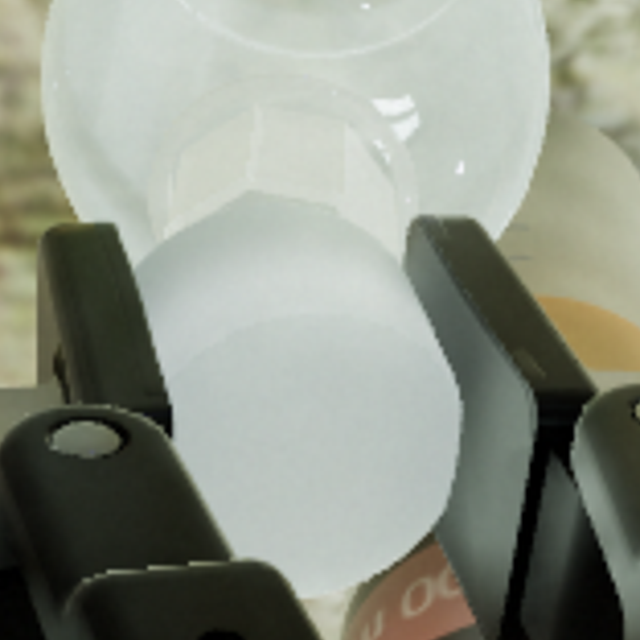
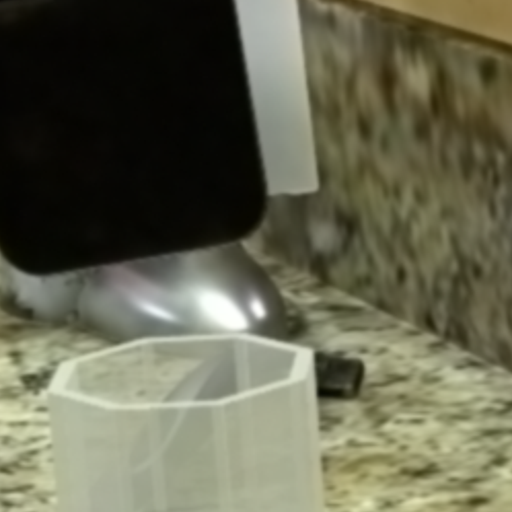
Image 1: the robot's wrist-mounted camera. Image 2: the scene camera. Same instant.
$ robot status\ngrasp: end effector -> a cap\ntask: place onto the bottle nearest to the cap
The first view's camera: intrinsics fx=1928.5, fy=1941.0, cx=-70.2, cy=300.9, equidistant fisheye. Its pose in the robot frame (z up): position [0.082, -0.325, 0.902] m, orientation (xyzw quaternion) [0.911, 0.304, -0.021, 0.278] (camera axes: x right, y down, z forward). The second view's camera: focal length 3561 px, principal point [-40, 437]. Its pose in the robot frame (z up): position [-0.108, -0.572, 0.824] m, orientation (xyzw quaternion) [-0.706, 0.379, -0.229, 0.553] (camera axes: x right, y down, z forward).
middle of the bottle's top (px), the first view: [273, 287]
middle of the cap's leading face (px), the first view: [260, 350]
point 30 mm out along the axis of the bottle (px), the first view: [253, 467]
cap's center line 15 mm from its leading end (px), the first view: [293, 443]
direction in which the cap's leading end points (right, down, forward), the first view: [-0.03, -0.48, 0.88]
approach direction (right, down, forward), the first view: [0.21, -0.49, 0.84]
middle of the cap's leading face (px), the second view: [147, 208]
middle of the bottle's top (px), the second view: [181, 370]
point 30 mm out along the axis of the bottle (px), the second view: [153, 24]
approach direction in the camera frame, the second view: [0.10, 0.95, 0.28]
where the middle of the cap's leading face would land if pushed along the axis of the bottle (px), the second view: [161, 373]
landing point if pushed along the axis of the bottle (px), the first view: [269, 270]

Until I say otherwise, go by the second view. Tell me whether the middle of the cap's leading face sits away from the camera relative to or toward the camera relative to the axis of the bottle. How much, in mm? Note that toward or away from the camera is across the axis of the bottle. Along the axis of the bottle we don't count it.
toward, 0.5 mm

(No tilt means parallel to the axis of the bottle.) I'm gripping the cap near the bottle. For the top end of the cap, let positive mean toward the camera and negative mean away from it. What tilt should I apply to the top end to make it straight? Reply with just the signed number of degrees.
13.9

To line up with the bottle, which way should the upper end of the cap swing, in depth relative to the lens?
Toward the lens

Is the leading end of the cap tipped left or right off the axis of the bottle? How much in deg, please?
right, 1.0°

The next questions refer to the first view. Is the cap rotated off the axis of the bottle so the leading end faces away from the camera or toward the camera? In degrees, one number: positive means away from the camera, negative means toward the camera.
+1.6

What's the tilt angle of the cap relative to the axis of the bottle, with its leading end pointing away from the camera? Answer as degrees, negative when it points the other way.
+1.6
